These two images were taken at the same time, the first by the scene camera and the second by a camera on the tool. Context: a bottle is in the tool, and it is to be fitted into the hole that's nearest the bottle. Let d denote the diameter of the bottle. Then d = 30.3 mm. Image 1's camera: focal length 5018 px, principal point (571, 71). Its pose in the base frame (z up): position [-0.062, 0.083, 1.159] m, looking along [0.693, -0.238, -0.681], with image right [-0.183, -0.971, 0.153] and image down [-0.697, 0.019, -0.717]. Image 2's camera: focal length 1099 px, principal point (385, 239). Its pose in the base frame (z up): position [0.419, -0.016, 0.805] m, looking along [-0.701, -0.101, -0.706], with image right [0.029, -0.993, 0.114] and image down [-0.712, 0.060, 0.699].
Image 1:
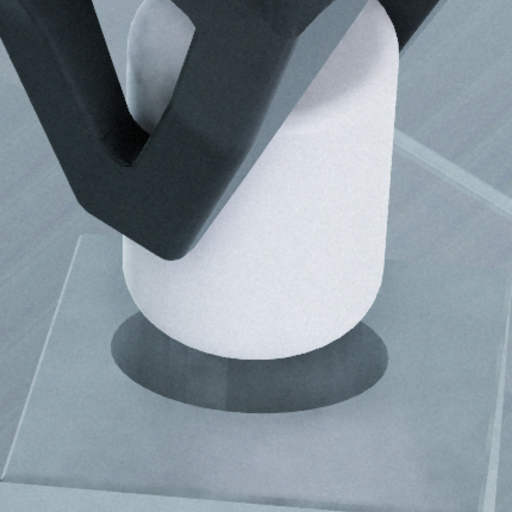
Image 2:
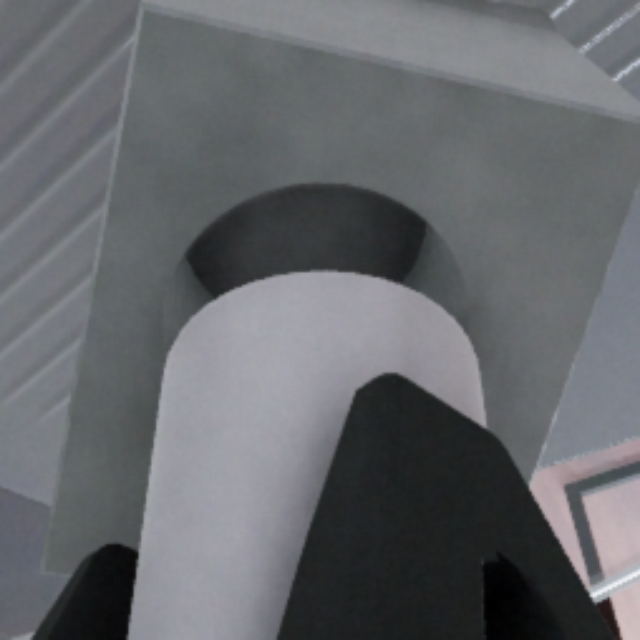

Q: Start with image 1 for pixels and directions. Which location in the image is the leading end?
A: (252, 273)

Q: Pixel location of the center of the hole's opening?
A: (250, 351)

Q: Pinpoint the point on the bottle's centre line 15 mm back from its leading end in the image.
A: (257, 181)

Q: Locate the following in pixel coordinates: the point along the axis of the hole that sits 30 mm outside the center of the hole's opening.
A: (263, 116)

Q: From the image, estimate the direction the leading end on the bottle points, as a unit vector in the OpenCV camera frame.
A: [-0.08, 0.73, 0.68]

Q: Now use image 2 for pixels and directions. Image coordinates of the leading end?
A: (322, 372)

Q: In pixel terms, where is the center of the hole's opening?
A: (318, 326)

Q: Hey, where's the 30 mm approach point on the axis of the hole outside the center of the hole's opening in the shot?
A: (340, 497)

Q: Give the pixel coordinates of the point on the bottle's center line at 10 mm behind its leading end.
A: (322, 456)

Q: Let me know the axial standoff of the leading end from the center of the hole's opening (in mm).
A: 10 mm

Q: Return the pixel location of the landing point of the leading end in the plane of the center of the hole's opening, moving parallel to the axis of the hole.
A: (316, 325)

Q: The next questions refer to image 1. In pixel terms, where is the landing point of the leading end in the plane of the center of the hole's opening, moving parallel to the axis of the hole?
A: (248, 350)

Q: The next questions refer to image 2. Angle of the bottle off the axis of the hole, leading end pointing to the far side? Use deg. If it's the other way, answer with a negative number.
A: -19

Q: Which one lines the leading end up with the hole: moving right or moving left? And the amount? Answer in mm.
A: 0 mm

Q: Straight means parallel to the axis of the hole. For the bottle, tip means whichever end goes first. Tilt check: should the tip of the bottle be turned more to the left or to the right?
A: left

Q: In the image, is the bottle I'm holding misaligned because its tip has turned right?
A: Yes
